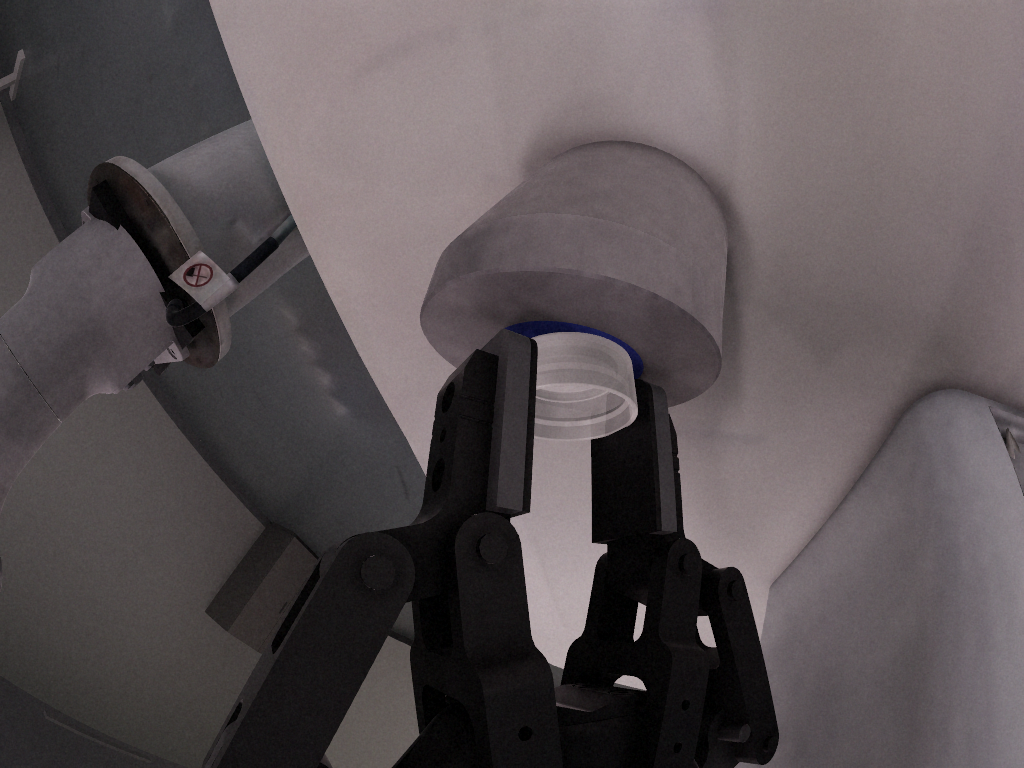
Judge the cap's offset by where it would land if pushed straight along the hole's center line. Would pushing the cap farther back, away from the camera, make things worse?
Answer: No
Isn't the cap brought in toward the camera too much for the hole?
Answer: Yes
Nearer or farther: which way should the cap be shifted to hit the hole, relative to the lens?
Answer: Farther
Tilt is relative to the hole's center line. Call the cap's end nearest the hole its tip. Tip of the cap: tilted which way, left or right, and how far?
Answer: 10° to the left
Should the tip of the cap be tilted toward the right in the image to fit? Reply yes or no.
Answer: yes
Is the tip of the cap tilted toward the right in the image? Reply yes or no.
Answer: no
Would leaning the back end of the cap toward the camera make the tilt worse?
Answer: Yes
